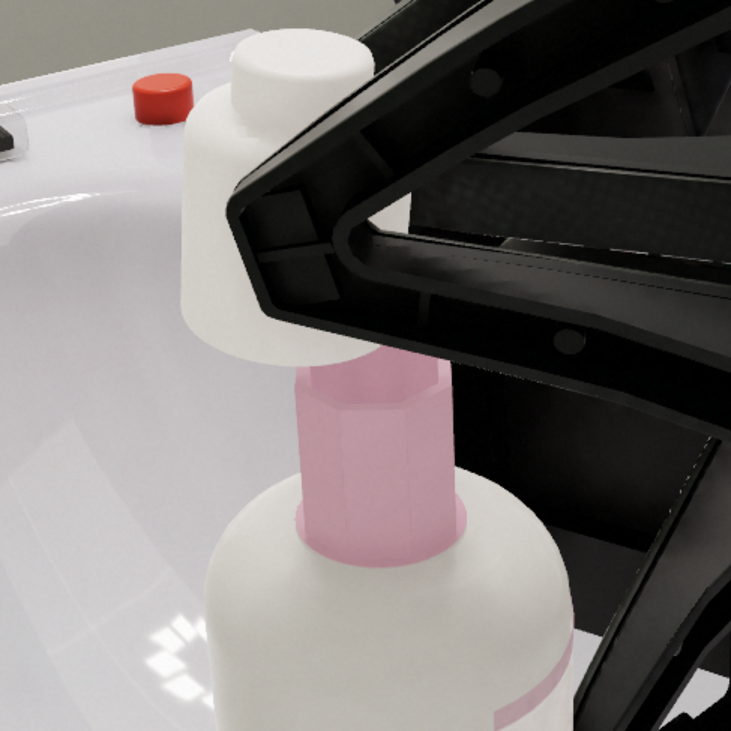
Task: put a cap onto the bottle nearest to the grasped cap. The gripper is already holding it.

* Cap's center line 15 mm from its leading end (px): (296, 181)
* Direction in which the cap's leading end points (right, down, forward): [-0.02, 0.89, 0.46]
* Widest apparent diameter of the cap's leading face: 220 px
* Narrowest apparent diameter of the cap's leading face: 112 px
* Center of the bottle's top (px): (373, 370)

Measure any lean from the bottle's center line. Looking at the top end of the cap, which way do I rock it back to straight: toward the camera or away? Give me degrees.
Away from the camera, 3.9°

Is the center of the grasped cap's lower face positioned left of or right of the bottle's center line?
Left

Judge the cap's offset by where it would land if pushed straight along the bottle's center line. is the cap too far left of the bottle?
yes
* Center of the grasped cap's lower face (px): (290, 306)
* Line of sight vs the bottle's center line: 60.8°
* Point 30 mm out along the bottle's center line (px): (361, 120)

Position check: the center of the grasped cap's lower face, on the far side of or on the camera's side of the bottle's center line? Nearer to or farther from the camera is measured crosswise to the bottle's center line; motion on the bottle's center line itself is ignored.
Camera's side
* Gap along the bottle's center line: 10.7 mm
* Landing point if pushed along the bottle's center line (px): (296, 393)

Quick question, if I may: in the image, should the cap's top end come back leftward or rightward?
It should come back 6.0° leftward.

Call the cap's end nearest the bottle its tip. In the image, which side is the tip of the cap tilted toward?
Left
